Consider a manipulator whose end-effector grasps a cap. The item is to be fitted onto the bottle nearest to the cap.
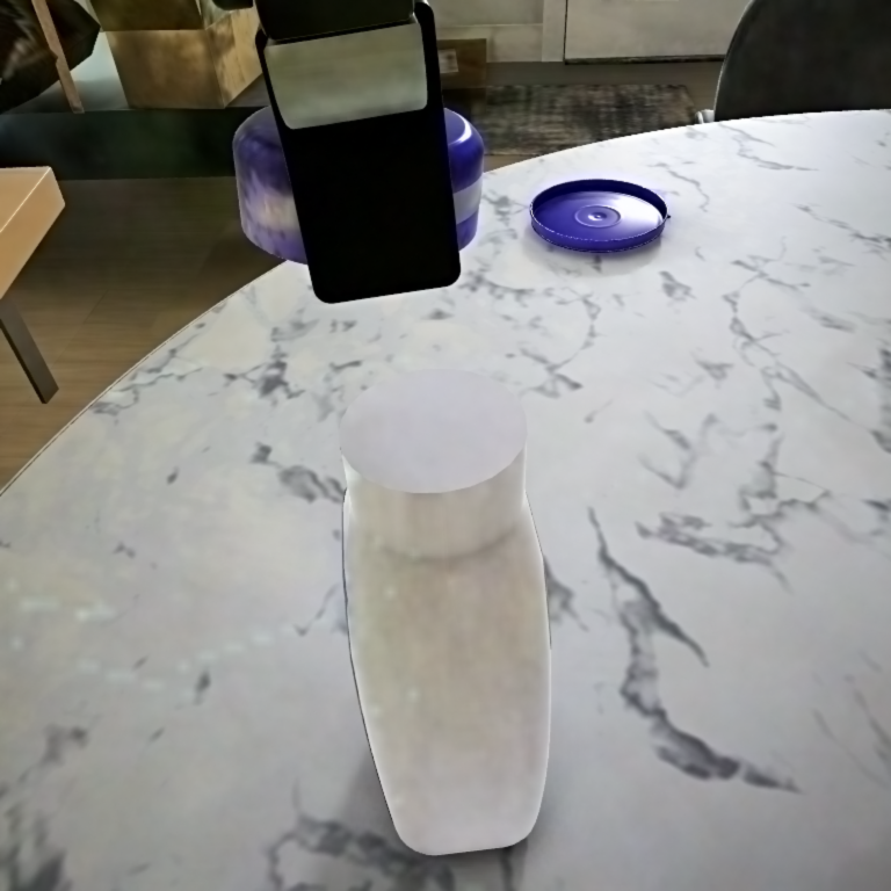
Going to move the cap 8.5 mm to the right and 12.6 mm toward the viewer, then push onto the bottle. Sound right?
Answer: Not yet. Tilt the cap's upper end 6 deg to the left and 4 deg toward the viewer, pivoting on its lower end. Then make that move, and guide it straight on.
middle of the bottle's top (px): [432, 424]
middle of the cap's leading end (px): [361, 221]
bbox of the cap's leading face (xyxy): [241, 180, 477, 273]
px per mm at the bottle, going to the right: 5.2
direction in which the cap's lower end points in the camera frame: [-0.05, 0.79, 0.62]

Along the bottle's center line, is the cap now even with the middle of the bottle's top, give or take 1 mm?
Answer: no
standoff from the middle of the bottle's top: 36.4 mm
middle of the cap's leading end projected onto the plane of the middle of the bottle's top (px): [384, 388]
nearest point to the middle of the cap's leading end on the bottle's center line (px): [417, 252]
